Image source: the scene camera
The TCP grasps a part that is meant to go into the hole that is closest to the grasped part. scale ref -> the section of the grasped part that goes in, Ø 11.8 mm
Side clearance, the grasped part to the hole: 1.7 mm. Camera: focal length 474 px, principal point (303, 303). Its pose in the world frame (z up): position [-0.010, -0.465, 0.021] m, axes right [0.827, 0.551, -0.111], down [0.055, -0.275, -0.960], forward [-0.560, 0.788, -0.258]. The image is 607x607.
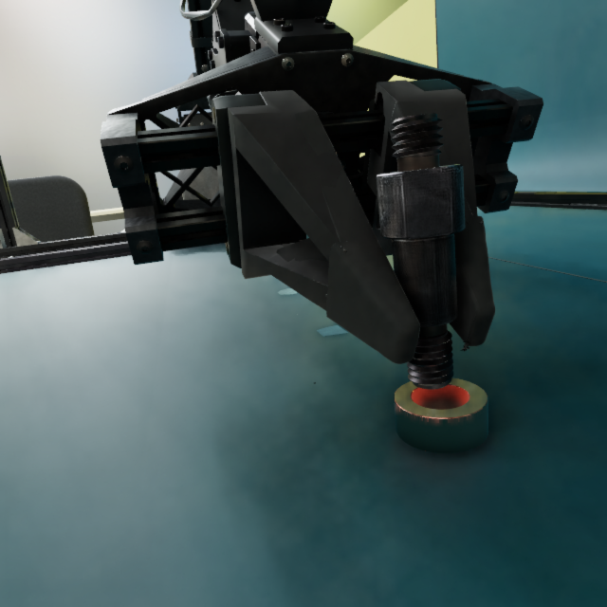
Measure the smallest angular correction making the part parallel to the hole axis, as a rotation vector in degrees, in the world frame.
[0, 0, 0]

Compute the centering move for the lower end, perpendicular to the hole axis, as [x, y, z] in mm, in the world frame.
[1.1, 4.0, 0.0]

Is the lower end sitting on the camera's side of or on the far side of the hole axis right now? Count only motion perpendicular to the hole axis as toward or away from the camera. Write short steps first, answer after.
Lower end at (429, 381), hole at (439, 395)
Gap along the axis ≈ 6.0 mm
Pushed straight in, it lands at (430, 401)
Its miss has a component of 5.7 px towards the camera
Scale that way ≈ 1.7 px/mm
Offset = 5.7 / 1.7 = 3.4 mm
Final answer: camera's side

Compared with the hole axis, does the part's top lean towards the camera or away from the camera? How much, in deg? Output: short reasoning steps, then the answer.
If it were straight, the part would be seen about 65° from end-on
It's seen about 65° from end-on
Its top leans 65 - 65 = 0°
Final answer: 0°

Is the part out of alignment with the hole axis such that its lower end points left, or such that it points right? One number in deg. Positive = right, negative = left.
1

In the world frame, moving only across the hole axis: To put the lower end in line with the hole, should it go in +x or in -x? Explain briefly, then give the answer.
Move right ≈ 2.4 mm, along [0.94, 0.34, 0.00]
Move away from the camera ≈ 3.4 mm, along [-0.34, 0.94, 0.00]
x: 2.4 × 0.94 + 3.4 × -0.34 = 1.1 mm
Final answer: +x

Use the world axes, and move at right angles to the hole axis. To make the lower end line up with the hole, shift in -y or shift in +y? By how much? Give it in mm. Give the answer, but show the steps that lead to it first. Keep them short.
Move right ≈ 2.4 mm, along [0.94, 0.34, 0.00]
Move away from the camera ≈ 3.4 mm, along [-0.34, 0.94, 0.00]
y: 2.4 × 0.34 + 3.4 × 0.94 = 4.0 mm
Final answer: +y, 4.0 mm
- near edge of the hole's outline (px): (440, 409)
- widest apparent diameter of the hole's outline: 58 px
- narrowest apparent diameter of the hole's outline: 25 px
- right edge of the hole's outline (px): (469, 395)
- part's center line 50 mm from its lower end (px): (418, 190)
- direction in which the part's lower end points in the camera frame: [0.12, 0.96, 0.26]
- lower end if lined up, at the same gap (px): (438, 375)
